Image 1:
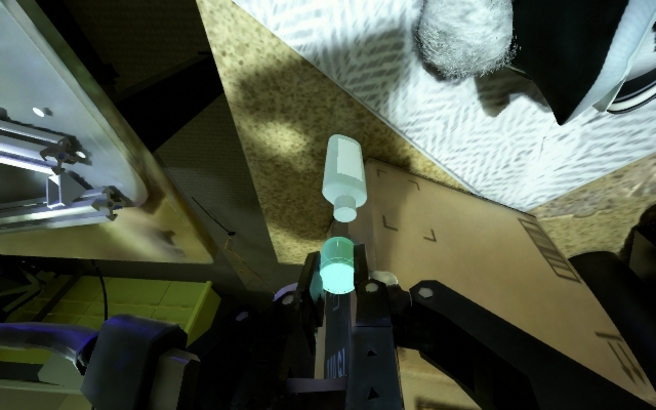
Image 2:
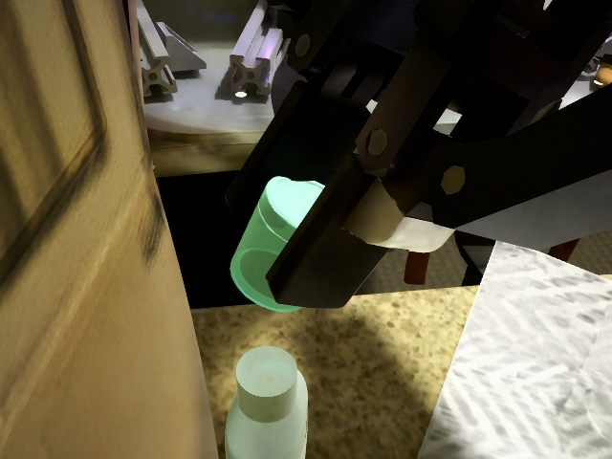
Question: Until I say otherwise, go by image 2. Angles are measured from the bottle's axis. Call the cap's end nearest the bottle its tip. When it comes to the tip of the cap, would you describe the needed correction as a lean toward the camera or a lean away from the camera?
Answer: Away
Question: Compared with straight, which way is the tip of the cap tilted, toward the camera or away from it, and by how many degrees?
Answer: Toward the camera, 3°
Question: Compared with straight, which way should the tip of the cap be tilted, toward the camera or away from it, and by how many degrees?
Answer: Away from the camera, 3°
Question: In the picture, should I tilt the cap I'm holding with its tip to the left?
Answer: No
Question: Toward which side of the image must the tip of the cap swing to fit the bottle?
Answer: Right
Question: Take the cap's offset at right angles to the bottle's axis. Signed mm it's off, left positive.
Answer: -1.0 mm
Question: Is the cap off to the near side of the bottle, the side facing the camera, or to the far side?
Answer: far
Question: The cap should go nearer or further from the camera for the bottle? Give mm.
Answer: Nearer, 4.3 mm.
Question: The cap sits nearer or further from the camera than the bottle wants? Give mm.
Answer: Further, 4.3 mm.
